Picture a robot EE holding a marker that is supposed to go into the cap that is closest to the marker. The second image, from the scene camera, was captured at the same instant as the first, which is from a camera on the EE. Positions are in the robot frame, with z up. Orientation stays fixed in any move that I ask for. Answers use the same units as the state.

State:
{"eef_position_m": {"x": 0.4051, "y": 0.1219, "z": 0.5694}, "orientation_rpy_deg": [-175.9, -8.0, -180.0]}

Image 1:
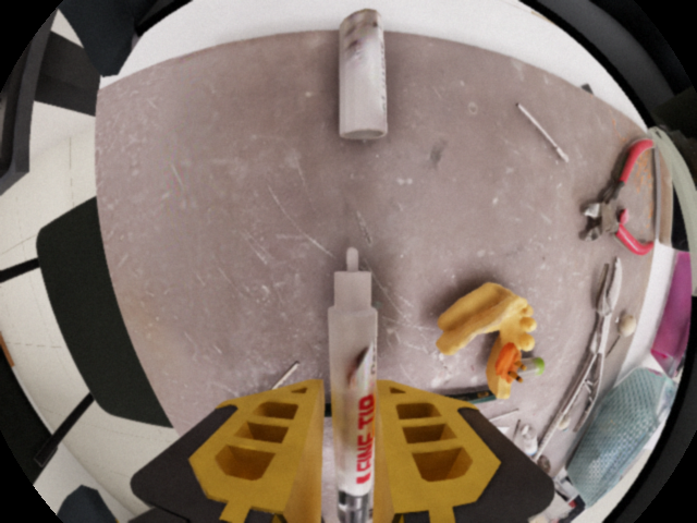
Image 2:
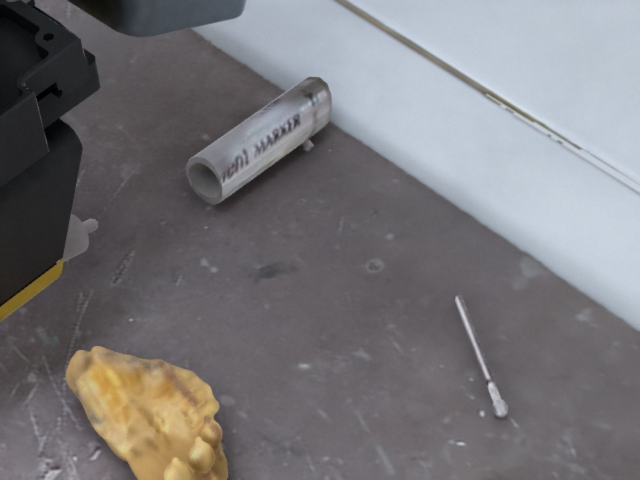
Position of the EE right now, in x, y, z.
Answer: {"x": 0.4051, "y": 0.1219, "z": 0.5694}

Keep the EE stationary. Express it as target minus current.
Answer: {"x": 0.0000, "y": 0.0000, "z": 0.0000}

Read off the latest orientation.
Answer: [-175.9, -8.0, -180.0]
